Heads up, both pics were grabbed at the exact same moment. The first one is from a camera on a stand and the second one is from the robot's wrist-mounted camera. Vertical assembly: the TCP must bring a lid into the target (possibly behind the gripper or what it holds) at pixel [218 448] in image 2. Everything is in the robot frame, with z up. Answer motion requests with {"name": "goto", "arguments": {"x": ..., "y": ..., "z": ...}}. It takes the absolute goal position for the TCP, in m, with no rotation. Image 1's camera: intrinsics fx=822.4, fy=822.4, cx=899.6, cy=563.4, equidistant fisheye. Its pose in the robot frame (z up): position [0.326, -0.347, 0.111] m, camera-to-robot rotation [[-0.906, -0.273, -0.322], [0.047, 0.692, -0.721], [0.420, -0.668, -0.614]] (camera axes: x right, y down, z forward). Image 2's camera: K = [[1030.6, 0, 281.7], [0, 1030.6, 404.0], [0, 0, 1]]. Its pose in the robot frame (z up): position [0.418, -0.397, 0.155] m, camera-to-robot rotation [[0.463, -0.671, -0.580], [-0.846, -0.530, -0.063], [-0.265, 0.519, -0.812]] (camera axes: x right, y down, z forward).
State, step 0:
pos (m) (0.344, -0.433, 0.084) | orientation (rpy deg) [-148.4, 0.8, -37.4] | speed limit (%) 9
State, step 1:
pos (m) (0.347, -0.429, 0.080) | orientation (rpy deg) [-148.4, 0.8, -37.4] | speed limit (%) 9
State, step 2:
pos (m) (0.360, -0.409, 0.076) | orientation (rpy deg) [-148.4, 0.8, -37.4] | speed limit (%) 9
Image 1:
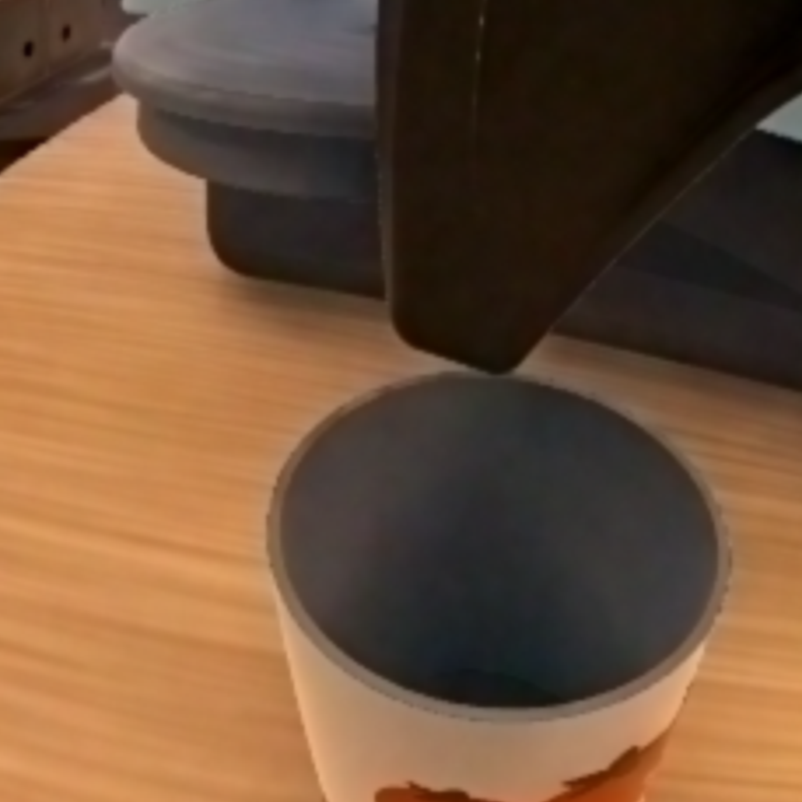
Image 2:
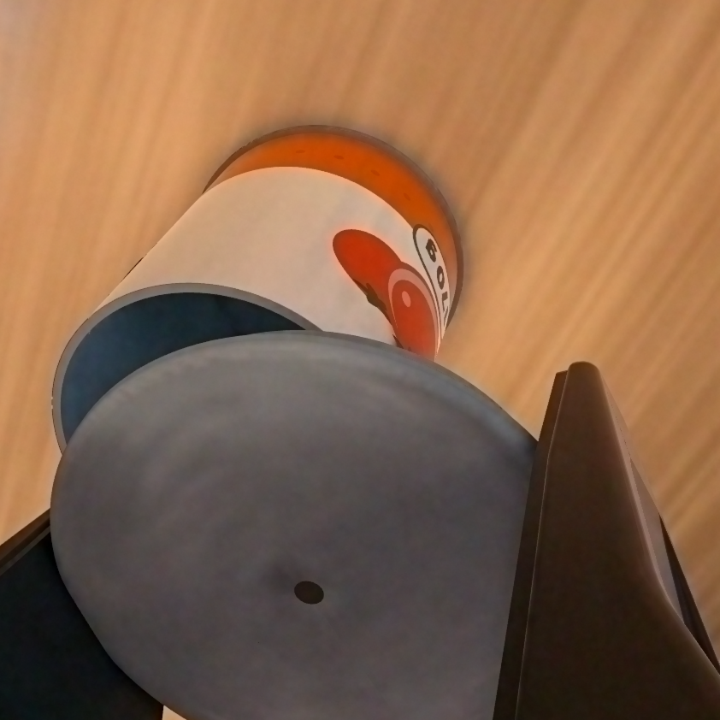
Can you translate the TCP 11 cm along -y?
{"name": "goto", "arguments": {"x": 0.360, "y": -0.519, "z": 0.076}}
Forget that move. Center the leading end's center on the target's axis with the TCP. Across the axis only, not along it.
{"name": "goto", "arguments": {"x": 0.338, "y": -0.398, "z": 0.076}}
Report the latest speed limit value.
9%
